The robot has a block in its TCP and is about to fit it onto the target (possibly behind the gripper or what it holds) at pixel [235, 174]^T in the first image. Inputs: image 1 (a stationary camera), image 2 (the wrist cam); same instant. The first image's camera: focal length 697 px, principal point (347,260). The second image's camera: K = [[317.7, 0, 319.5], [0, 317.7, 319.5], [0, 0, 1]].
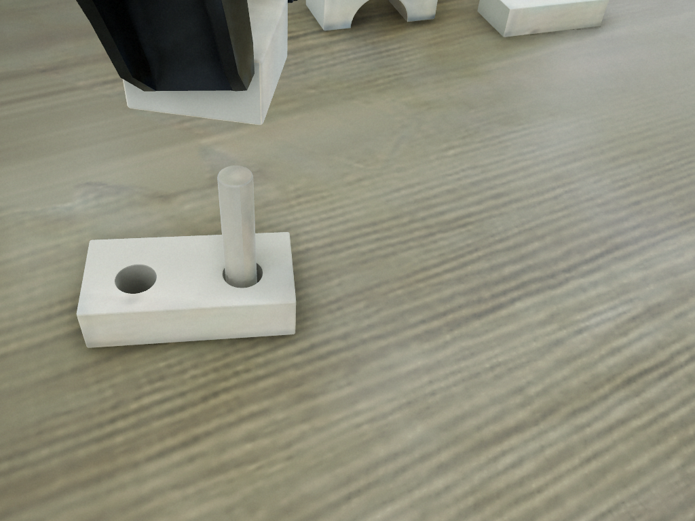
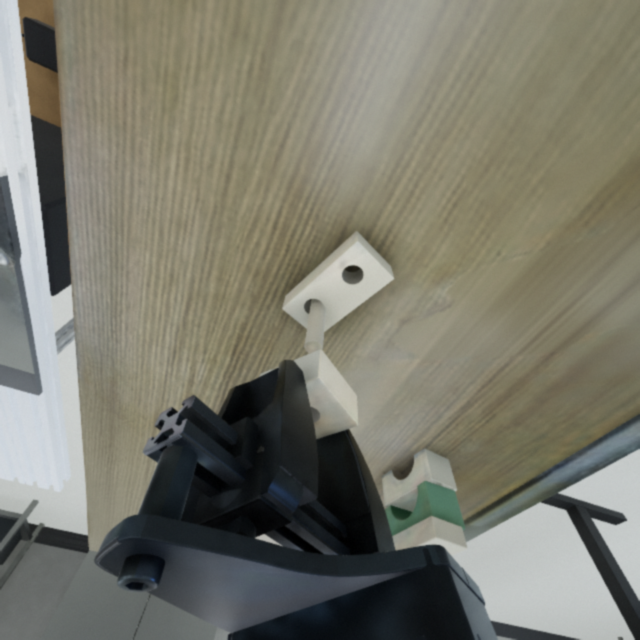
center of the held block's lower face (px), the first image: (212,81)
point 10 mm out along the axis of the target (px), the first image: (233,142)
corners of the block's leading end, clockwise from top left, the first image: (168,42), (287,56), (263,126), (126,110)
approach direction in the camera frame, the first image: [-0.07, 0.71, 0.70]
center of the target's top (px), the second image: (313,347)
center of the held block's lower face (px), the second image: (309,384)
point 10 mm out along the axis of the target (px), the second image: (311,361)
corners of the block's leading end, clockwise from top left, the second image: (259,373), (320,347), (358,395), (300,416)
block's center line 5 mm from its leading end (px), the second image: (308,394)
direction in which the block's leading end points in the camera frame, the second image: [0.06, -0.58, 0.81]
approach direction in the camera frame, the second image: [0.06, -0.58, 0.81]
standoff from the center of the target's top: 28.8 mm
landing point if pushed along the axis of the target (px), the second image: (314,340)
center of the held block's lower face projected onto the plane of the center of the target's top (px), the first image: (220,182)
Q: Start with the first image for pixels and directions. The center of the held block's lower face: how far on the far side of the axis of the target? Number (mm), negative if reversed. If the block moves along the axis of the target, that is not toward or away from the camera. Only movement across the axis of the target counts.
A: -2.7
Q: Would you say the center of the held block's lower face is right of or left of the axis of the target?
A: left
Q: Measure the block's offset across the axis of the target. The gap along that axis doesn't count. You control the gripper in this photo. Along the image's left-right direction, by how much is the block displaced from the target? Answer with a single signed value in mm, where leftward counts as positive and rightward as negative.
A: +4.0 mm
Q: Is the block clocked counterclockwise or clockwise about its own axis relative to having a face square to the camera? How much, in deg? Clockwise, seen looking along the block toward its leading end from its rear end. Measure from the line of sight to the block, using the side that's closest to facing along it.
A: 16.5° clockwise
